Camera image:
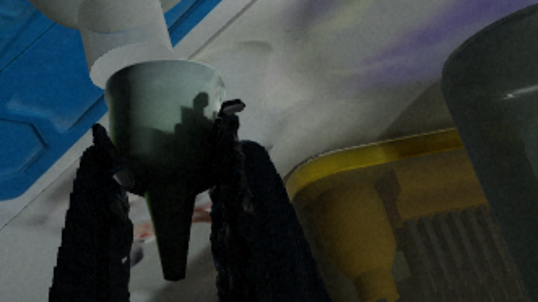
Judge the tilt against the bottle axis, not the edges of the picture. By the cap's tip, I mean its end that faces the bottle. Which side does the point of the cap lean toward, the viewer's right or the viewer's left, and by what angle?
The viewer's right, 10.2°
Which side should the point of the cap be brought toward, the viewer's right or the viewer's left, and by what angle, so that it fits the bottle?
The viewer's left, 10.2°
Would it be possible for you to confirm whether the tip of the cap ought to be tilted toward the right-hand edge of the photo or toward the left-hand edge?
It ought to be tilted toward the left-hand edge.
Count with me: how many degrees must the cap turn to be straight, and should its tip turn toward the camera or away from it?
4.9 degrees, away from the camera.
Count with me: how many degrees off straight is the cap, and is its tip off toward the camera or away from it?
4.9 degrees, toward the camera.
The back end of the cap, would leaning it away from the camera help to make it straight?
No
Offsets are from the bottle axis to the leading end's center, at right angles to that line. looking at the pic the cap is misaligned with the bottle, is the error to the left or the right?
to the right
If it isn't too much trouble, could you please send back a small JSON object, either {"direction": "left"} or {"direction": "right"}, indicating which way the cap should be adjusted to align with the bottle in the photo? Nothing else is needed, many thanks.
{"direction": "left"}
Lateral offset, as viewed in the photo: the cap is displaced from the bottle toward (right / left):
Right
